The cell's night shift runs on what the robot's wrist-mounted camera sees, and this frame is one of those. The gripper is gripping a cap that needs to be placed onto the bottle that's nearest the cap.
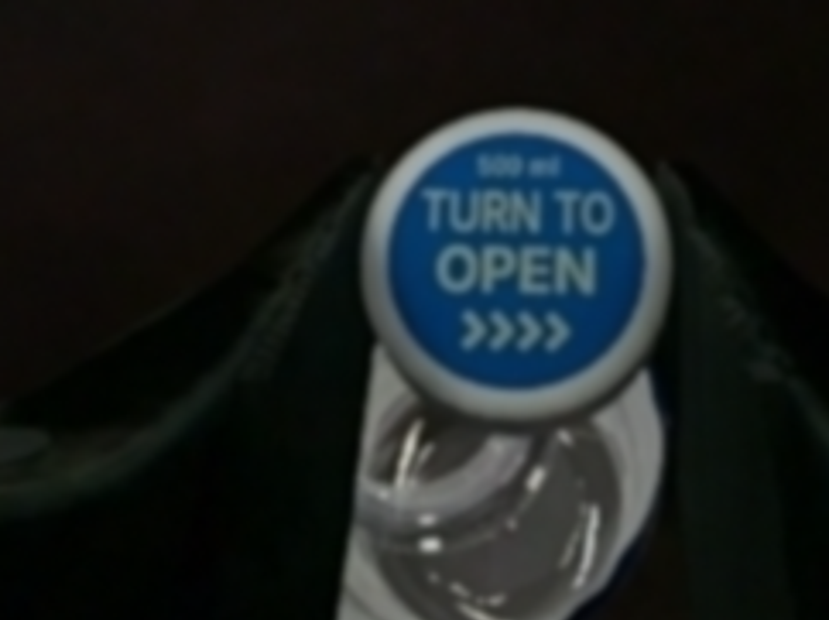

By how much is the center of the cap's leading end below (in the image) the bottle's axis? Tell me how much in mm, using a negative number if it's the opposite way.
-9
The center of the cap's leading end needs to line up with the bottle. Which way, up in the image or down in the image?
down
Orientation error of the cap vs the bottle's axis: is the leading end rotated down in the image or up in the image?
up
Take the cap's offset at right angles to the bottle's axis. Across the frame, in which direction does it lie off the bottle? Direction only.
right
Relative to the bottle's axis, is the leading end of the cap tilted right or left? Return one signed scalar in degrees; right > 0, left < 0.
-1
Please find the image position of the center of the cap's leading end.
(518, 284)
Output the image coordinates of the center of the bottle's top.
(407, 378)
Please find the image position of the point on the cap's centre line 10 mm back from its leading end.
(516, 266)
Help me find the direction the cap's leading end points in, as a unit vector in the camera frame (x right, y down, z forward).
[0.03, 0.36, 0.93]
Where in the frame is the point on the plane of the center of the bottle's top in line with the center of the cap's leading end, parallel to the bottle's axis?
(520, 294)
